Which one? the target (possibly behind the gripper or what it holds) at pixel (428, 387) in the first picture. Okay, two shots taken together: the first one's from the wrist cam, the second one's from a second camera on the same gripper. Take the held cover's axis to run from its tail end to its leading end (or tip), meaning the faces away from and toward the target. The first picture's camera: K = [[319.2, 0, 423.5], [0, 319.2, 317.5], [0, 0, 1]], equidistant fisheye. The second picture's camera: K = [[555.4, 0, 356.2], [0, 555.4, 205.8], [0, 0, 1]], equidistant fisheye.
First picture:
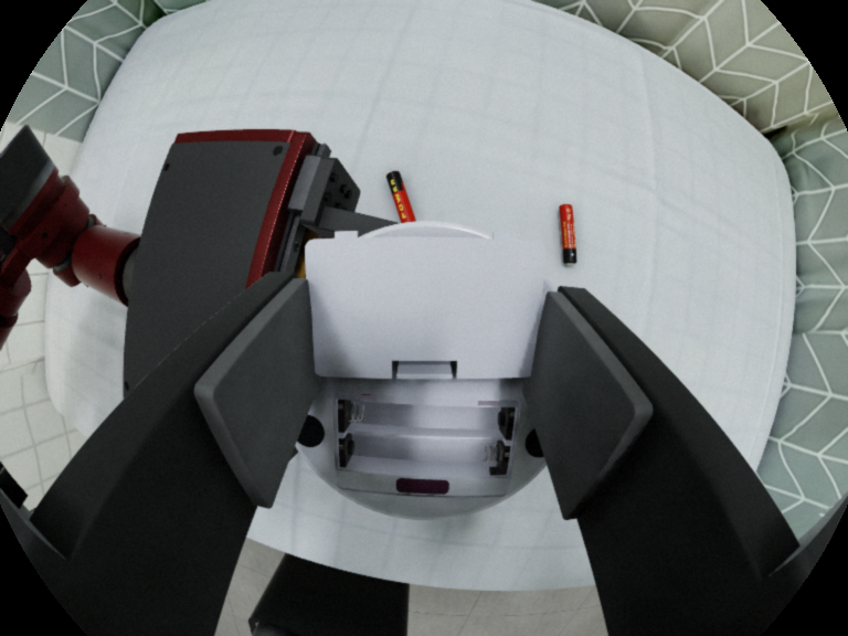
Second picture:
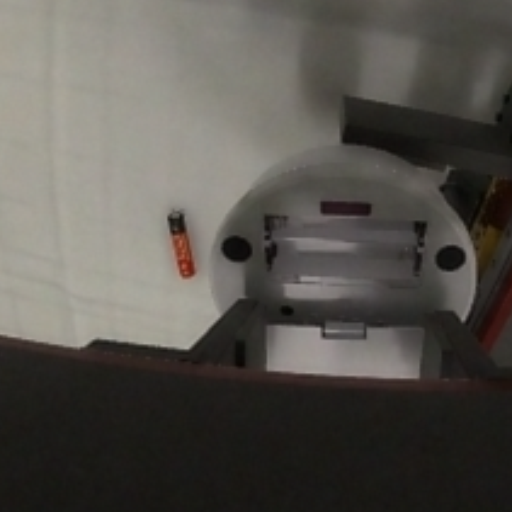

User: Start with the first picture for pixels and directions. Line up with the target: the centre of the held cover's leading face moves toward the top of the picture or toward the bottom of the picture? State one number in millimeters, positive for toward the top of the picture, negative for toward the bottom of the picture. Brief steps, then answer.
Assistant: Leading end at [424, 354], target at [428, 387]
Gap along the axis ≈ 4.8 mm
Pushed straight on, it lands at [424, 351]
Its miss has a component of 35.9 px toward the top of the picture
Scale that way ≈ 3.85 px/mm
Offset = 35.9 / 3.85 = 9.3 mm
Final answer: -9.3
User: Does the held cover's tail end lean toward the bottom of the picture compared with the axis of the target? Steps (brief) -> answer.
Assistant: Leading end at [424, 354]
10 mm back along its center line: [424, 371]
If it were straight, that would be at [424, 361]
The difference has a component of 10.2 px toward the bottom of the picture
At about 4.73 px/mm, that's 10.2 / 4.73 = 2.2 mm
Its tail end leans asin(2.2 / 10) = 13° that way, so its leading end points toward the top of the picture
Final answer: Yes
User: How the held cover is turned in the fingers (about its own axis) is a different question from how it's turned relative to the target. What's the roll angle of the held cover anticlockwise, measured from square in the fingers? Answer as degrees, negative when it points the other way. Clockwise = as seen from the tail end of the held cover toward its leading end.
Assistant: 3
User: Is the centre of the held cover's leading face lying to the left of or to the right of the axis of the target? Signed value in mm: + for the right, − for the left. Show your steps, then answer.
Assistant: Leading end at [424, 354], target at [428, 387]
Gap along the axis ≈ 4.8 mm
Pushed straight on, it lands at [424, 351]
Its miss has a component of 4.2 px to the left
Scale that way ≈ 3.94 px/mm
Offset = 4.2 / 3.94 = 1.1 mm
Final answer: -1.1
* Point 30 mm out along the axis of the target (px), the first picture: [431, 432]
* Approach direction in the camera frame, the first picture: [0.00, -0.03, 1.00]
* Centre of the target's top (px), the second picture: [341, 292]
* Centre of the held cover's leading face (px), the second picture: [344, 324]
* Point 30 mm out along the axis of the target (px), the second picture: [338, 361]
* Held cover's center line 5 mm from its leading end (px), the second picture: [344, 332]
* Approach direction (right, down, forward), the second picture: [0.01, -0.51, 0.86]
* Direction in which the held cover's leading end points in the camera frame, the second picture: [0.02, -0.31, 0.95]
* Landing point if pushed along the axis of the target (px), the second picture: [345, 314]
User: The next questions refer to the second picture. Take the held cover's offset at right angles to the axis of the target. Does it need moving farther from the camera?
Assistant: No.
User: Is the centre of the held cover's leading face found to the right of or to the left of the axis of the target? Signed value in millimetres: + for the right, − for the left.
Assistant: 1.5
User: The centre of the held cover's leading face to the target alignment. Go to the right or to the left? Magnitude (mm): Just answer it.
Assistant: 1.5 mm left
